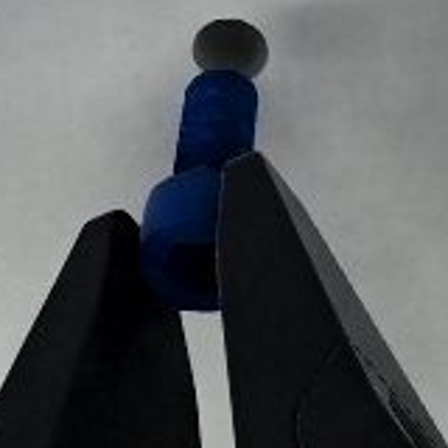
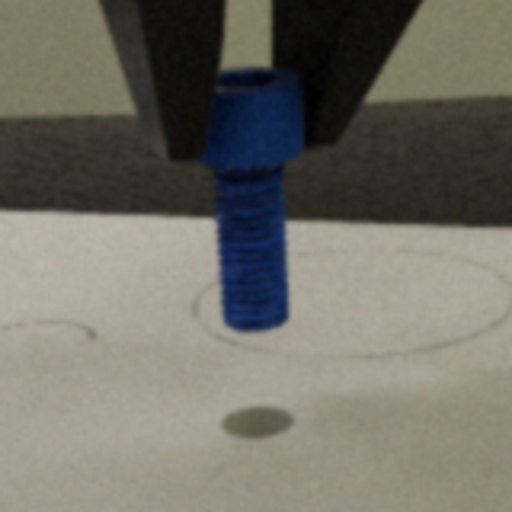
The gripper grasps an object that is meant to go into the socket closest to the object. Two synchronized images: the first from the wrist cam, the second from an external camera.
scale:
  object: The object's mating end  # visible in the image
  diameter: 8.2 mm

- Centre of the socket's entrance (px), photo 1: (230, 51)
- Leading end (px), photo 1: (221, 95)
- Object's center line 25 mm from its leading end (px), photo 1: (202, 246)
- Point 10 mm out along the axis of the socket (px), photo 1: (221, 99)
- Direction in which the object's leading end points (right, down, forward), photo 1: [0.12, -0.65, 0.75]
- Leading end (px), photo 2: (255, 318)
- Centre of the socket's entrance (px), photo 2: (257, 421)
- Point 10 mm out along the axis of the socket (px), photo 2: (252, 346)
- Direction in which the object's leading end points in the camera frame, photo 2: [0.05, 0.85, 0.52]
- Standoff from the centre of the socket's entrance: 13 mm
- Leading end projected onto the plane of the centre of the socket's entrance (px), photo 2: (262, 412)
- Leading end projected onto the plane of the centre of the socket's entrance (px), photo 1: (232, 34)
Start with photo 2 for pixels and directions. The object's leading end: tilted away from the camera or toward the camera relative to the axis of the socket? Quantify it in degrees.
Away, 3 degrees
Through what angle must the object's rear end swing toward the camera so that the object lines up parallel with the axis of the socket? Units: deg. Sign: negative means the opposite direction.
-3
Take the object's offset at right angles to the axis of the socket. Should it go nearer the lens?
Yes
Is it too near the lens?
No
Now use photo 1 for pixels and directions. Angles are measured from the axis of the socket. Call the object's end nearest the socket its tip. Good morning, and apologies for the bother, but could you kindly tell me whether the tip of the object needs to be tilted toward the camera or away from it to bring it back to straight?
Away
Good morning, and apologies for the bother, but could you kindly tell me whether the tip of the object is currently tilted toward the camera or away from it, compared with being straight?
Toward
